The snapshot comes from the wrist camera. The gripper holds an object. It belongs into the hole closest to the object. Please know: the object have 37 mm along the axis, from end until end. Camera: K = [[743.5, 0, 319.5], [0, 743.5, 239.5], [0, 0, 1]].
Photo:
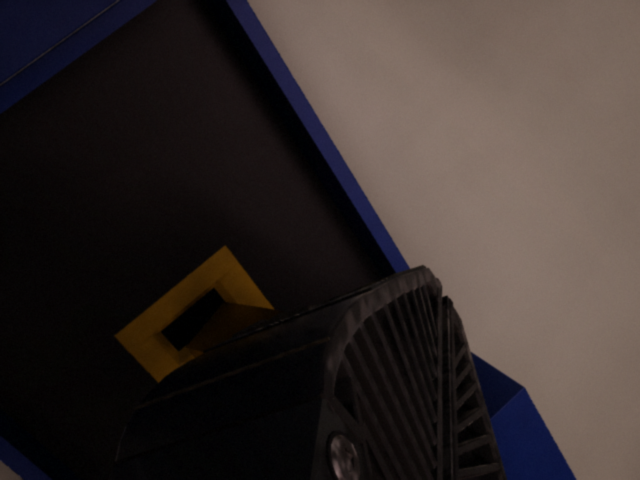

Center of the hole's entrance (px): [198, 322]
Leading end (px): [212, 332]
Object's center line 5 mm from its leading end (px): [227, 335]
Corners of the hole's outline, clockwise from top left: [155, 334], [217, 283], [239, 311], [179, 361]
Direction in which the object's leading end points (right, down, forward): [-0.66, -0.01, 0.75]
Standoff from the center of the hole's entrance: 0.003 m
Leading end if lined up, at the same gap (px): [204, 329]
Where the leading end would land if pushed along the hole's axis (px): [206, 325]

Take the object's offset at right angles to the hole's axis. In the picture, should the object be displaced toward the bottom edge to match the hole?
No

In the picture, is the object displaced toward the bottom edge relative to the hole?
Yes

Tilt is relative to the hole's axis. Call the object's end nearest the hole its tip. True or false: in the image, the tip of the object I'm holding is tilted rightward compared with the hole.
False

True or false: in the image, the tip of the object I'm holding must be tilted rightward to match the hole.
True

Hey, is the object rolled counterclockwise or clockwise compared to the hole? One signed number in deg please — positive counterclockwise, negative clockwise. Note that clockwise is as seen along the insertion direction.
1

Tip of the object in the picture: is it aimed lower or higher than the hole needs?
lower

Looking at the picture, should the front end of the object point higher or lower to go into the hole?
higher
